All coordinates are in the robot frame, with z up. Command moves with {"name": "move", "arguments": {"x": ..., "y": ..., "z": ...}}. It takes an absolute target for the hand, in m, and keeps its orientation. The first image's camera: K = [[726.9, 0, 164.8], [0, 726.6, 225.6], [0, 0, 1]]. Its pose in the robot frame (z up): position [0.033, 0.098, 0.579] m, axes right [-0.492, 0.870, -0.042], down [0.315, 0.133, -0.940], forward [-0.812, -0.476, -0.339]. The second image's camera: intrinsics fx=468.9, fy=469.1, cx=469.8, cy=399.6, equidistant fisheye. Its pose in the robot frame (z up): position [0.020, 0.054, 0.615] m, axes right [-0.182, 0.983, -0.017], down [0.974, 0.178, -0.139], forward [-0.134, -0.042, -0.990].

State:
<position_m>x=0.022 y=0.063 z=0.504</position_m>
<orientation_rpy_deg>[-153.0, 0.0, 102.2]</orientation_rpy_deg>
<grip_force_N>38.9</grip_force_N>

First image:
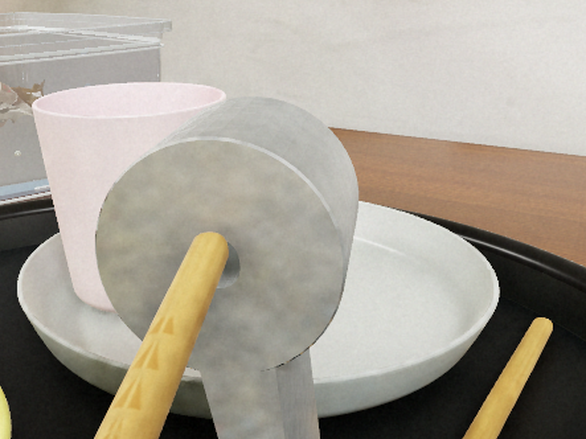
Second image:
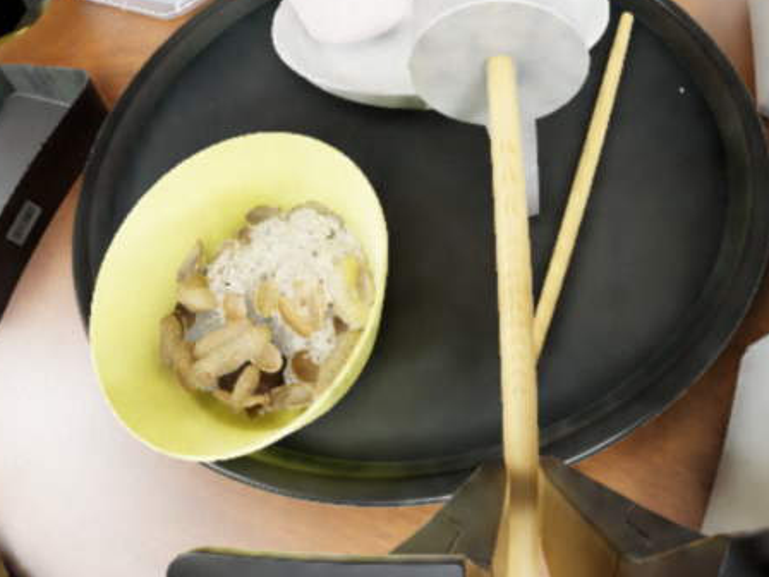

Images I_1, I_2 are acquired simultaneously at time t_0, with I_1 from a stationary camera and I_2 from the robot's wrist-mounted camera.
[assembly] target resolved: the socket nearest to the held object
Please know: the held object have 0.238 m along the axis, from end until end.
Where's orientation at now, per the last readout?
[-153.0, 0.0, 102.2]
